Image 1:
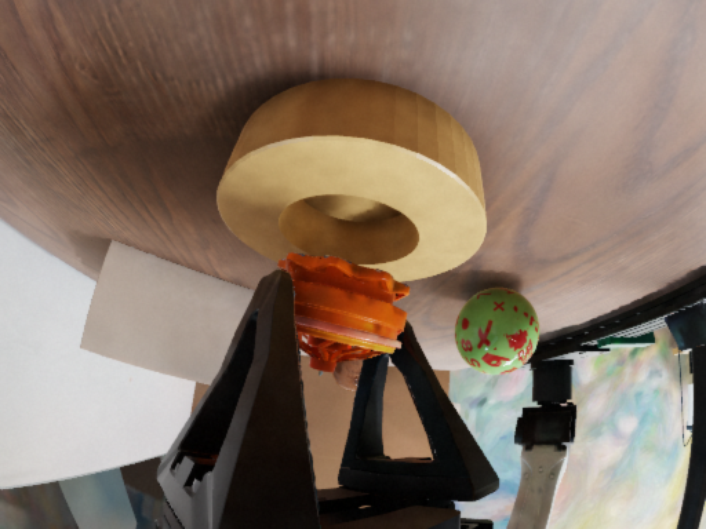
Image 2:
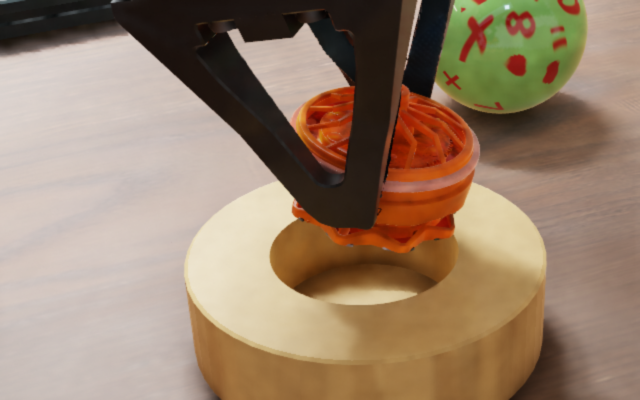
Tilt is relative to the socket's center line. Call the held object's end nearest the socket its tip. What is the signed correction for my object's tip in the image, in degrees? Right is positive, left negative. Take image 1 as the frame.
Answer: -6°

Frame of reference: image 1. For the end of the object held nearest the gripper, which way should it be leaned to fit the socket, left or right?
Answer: right

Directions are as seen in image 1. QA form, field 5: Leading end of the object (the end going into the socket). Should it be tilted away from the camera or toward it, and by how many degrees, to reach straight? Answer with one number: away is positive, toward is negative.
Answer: 8°

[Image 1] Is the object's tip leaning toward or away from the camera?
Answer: It's leaning toward the camera.

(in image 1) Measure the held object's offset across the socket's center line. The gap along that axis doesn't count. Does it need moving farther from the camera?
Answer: No.
